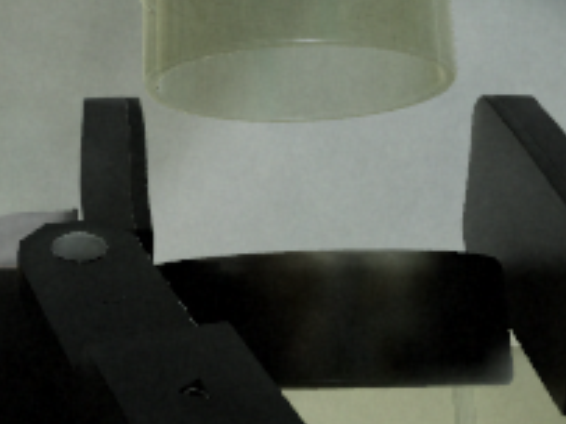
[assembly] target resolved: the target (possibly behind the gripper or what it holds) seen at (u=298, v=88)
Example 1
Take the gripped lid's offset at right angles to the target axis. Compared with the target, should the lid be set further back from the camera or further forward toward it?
Further forward

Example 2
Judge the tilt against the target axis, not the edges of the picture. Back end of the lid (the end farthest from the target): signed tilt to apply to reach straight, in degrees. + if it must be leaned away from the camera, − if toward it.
-2°

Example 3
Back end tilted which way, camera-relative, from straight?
Away from the camera.
